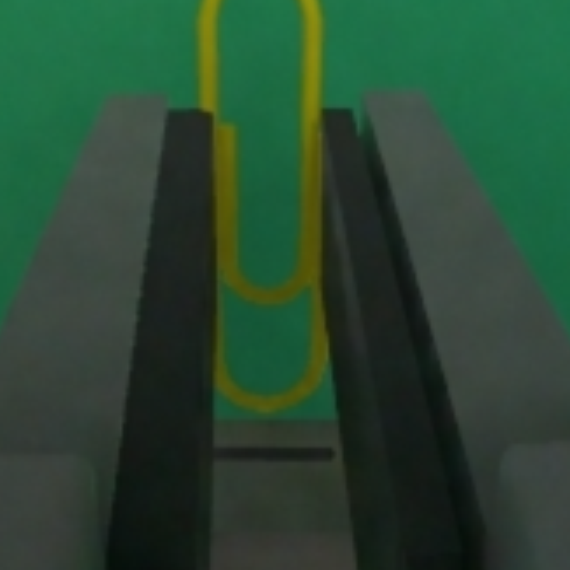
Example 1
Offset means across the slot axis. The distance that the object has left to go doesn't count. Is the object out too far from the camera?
Yes

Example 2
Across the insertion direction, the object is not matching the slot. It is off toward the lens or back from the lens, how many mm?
Back from the lens, 2.8 mm.
